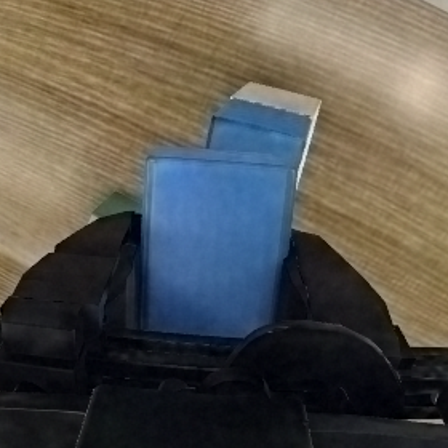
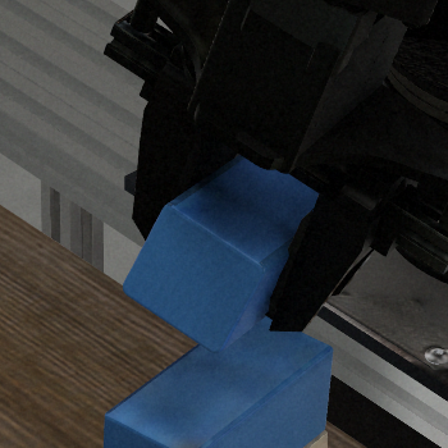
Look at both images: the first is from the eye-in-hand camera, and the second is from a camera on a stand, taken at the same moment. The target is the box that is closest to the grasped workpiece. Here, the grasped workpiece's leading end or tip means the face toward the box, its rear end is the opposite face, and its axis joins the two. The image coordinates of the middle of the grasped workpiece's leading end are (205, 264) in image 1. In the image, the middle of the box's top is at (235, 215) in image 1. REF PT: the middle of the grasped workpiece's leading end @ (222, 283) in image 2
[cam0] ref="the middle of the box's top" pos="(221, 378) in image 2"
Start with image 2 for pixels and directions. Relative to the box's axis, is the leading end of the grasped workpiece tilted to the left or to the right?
Left
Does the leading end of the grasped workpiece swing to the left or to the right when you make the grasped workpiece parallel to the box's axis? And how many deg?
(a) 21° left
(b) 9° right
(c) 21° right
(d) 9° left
c
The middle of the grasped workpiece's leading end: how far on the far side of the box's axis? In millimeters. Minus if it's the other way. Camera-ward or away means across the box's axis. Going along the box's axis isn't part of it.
-0.2
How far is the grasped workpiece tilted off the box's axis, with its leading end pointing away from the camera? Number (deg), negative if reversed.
-4
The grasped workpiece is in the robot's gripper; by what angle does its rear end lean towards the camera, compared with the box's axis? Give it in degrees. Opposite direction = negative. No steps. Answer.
-4
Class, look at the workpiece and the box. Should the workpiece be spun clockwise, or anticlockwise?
clockwise
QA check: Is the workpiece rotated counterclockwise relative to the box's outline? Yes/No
Yes
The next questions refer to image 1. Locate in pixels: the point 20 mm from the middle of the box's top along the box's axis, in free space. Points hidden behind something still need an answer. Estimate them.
(217, 244)
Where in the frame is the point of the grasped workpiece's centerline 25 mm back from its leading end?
(205, 301)
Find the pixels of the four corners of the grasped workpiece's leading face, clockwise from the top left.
(154, 144), (274, 154), (248, 368), (144, 361)
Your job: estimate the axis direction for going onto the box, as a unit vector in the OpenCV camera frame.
[0.34, -0.45, 0.83]
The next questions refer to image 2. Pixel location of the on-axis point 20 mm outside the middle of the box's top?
(222, 317)
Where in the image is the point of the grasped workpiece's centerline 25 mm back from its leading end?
(260, 206)
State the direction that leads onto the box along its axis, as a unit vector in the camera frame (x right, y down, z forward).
[-0.02, 0.81, 0.58]
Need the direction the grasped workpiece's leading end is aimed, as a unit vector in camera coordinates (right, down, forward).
[-0.38, 0.78, 0.50]
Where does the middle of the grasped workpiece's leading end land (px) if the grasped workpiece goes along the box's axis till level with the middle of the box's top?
(220, 379)
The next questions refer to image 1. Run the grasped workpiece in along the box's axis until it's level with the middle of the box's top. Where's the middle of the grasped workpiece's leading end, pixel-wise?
(235, 216)
